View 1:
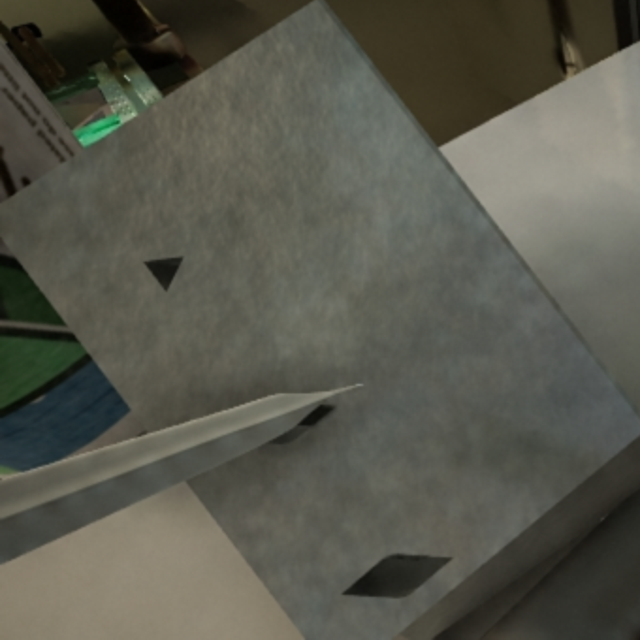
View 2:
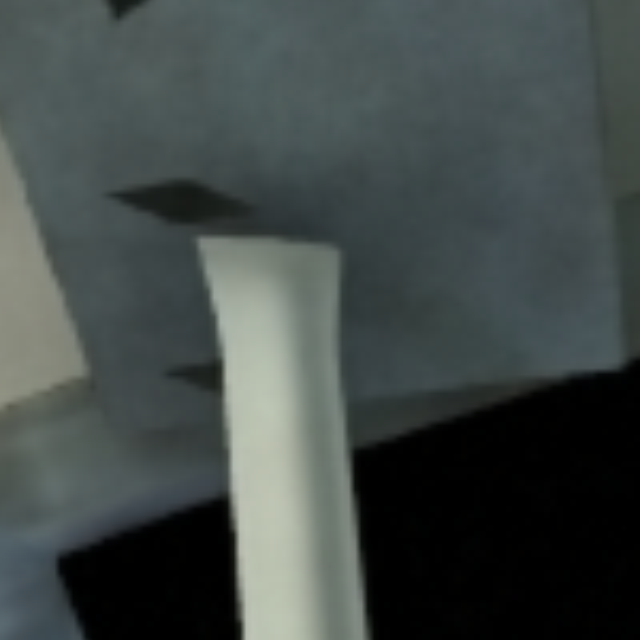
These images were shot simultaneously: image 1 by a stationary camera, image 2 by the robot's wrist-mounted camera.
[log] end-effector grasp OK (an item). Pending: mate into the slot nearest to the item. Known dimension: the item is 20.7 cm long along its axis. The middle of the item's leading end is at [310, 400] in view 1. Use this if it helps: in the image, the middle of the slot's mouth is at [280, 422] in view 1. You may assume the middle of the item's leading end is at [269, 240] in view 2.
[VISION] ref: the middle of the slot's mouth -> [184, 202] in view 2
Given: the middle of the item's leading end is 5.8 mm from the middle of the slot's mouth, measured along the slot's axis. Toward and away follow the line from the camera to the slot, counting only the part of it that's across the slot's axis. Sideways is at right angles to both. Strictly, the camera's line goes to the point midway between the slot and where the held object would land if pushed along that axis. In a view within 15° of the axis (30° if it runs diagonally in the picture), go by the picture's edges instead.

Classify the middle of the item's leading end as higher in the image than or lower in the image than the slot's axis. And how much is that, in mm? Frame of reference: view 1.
Higher, 1.2 mm
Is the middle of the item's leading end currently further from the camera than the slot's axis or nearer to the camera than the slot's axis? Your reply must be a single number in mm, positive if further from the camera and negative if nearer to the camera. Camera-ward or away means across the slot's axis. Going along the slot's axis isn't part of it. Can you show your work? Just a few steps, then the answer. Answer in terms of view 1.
View 1: leading end at [310, 400], slot at [280, 422]
View 2: leading end at [269, 240], slot at [184, 202]
Let g be the gap along the axis, d the offset away from view 1's camera, and s the offset downward in view 1
s ≈ -1.2 mm
In view 1 it looks -3.7 mm out along the axis: 0.45 g + 0.89 d + 0.01 s = -3.7
In view 2 it looks 4.0 mm out along the axis: 0.7 g - 0.11 d + 0.71 s = 4.0
Solving: g = 5.8 mm, d = -7.1 mm
Final answer: -7.1
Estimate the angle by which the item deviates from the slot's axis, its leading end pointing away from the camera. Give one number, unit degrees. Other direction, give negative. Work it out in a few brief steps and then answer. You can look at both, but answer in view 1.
If it were straight, the item would be seen about 24° from end-on
It's seen about 24° from end-on
Its rear end leans 24 - 24 = 0°
Final answer: 0
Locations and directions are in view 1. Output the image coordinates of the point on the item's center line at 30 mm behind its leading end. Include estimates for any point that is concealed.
[116, 472]
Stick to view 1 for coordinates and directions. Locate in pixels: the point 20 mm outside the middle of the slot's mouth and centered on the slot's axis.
[178, 465]
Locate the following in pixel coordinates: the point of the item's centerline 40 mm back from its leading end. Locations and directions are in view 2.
[303, 588]
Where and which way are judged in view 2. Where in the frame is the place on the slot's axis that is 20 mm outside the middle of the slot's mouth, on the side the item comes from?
[199, 360]
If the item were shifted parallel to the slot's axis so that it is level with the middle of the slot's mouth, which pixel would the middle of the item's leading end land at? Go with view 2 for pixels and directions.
[264, 196]
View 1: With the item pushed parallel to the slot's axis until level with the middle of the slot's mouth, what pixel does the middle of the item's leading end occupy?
[329, 393]
